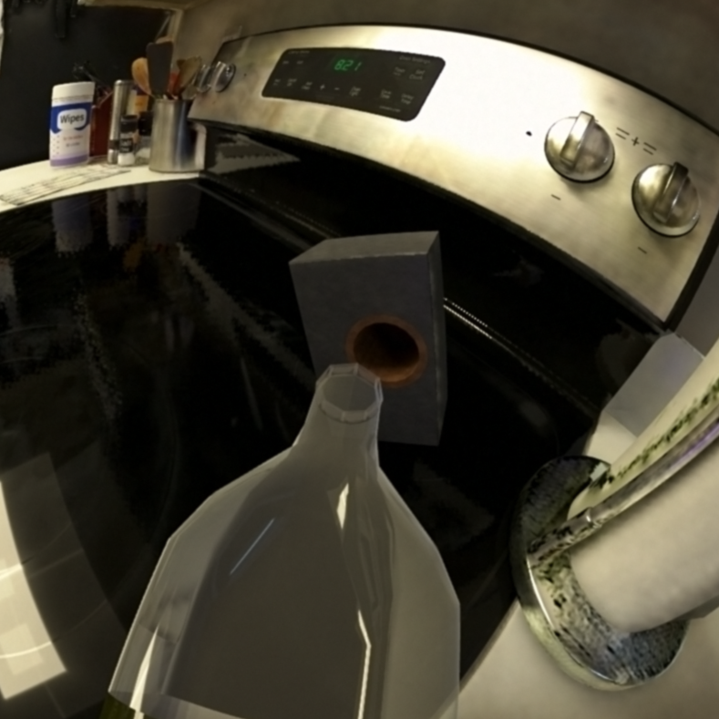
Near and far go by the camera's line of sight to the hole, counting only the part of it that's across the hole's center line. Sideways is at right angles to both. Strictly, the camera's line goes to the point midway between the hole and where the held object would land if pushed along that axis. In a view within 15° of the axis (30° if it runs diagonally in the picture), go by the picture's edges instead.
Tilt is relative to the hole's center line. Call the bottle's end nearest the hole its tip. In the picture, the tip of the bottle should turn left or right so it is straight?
right
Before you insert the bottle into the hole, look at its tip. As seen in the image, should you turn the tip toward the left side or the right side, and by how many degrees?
The right side, 10.5 degrees
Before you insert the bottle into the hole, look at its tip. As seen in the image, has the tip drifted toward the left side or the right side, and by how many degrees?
The left side, 10.5 degrees
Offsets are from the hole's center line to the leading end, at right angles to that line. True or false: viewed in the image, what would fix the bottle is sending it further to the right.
True
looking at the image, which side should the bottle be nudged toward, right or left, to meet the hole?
right
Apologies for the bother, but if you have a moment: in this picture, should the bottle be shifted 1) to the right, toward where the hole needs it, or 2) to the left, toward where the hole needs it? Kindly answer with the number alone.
1
